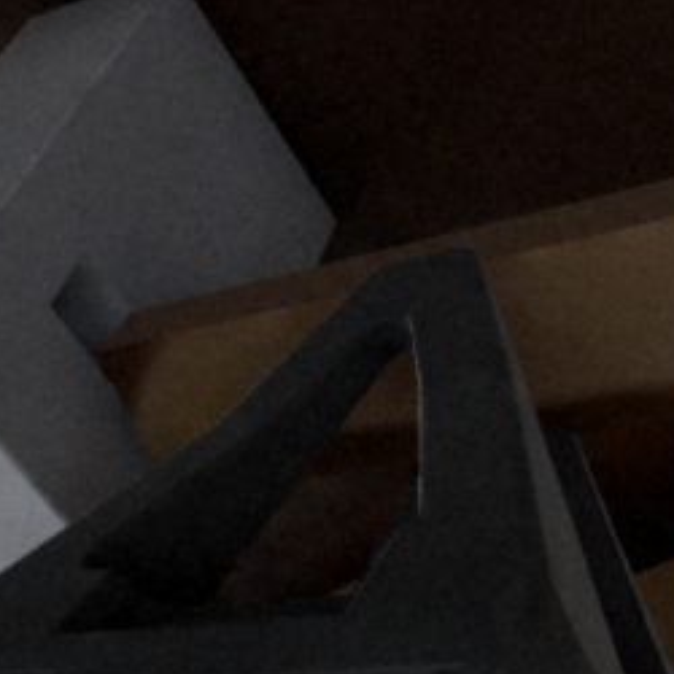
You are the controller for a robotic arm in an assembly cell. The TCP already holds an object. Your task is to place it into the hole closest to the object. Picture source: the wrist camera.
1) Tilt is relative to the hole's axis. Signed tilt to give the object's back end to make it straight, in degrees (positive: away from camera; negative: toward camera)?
-5°
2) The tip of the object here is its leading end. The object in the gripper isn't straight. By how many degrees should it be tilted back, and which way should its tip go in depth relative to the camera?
5°, tip away from the camera
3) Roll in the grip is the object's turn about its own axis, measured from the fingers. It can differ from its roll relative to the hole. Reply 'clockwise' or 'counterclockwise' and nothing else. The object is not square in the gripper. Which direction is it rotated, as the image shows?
clockwise
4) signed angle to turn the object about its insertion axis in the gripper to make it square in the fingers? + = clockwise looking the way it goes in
-12°
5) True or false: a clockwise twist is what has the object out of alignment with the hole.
True
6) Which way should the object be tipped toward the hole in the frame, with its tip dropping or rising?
rising
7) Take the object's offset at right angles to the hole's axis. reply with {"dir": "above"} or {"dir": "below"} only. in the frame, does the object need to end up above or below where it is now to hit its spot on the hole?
{"dir": "above"}
